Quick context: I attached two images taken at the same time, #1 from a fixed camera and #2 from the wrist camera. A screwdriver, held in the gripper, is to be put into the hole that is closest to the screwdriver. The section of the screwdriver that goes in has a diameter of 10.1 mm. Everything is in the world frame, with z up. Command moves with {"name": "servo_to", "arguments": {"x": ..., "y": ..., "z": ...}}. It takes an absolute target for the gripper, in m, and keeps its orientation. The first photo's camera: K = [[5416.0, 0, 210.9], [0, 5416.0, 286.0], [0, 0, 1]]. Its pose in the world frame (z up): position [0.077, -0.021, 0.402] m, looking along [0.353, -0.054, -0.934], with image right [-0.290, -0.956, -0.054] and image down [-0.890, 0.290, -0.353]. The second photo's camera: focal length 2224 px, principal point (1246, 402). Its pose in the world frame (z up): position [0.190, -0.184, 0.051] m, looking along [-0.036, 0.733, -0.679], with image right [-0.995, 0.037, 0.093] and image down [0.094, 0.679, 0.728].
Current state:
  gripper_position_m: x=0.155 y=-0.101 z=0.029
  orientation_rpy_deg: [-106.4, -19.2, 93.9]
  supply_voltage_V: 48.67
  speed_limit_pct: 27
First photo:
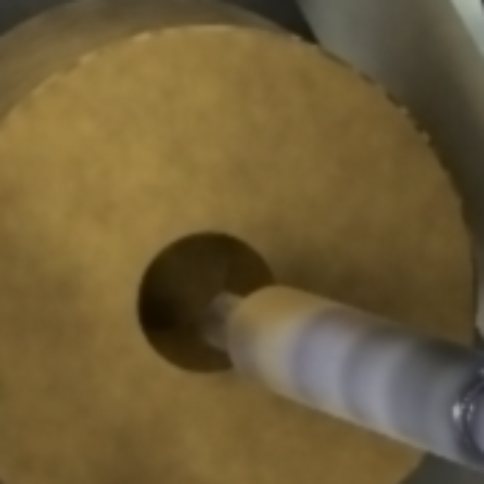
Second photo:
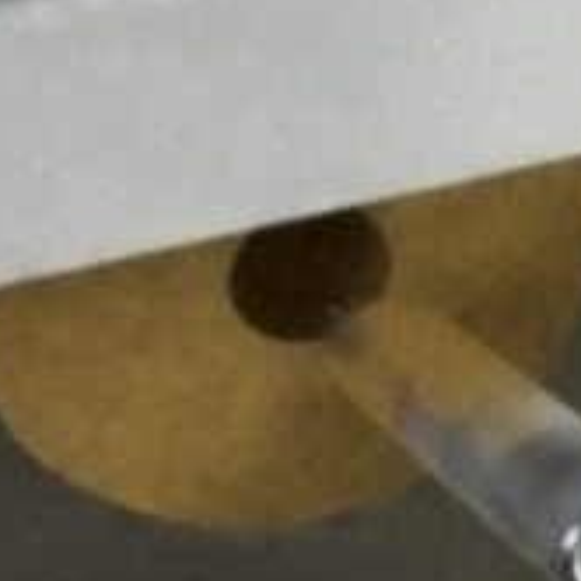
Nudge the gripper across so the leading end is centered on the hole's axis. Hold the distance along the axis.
{"name": "servo_to", "arguments": {"x": 0.155, "y": -0.101, "z": 0.029}}
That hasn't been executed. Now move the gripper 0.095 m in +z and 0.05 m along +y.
{"name": "servo_to", "arguments": {"x": 0.155, "y": -0.051, "z": 0.124}}
